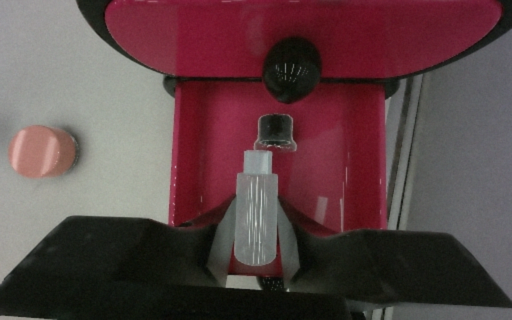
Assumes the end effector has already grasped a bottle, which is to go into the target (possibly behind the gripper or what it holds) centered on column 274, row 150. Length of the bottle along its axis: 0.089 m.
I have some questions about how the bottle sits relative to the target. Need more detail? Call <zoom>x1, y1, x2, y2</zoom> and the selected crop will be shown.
<zoom>180, 120, 320, 260</zoom>
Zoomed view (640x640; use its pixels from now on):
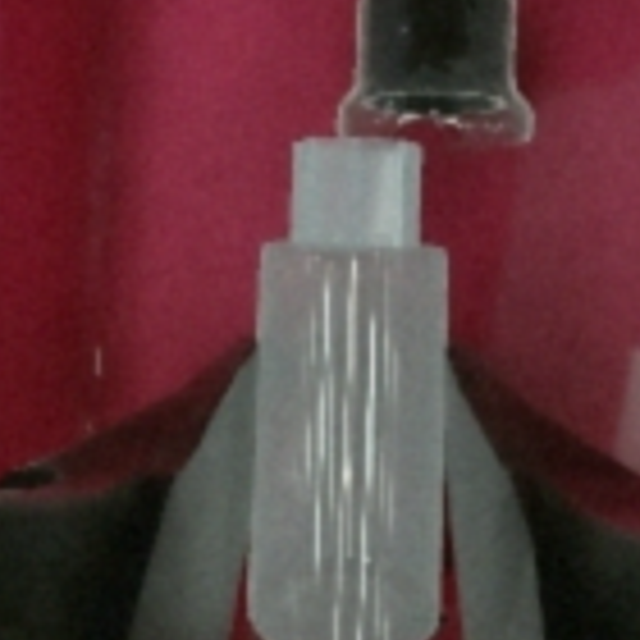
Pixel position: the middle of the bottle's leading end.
(357, 144)
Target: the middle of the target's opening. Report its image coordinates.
(433, 137)
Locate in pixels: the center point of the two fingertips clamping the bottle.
(351, 330)
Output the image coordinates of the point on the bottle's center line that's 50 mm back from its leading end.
(349, 405)
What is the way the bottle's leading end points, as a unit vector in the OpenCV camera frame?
[0.03, -1.00, 0.05]
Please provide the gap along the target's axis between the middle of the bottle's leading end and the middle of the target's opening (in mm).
2 mm
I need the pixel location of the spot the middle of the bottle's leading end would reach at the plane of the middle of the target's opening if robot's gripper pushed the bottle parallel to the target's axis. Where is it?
(357, 133)
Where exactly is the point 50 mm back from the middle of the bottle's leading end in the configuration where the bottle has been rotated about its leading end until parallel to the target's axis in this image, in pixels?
(350, 405)
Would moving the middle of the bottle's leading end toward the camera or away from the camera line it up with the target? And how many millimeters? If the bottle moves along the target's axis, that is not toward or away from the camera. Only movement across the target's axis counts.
Hard to tell from this view: somewhere between 6 mm toward and 22 mm away. A closer look or another angle would help.
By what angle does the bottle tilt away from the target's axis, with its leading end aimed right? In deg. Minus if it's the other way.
0.1
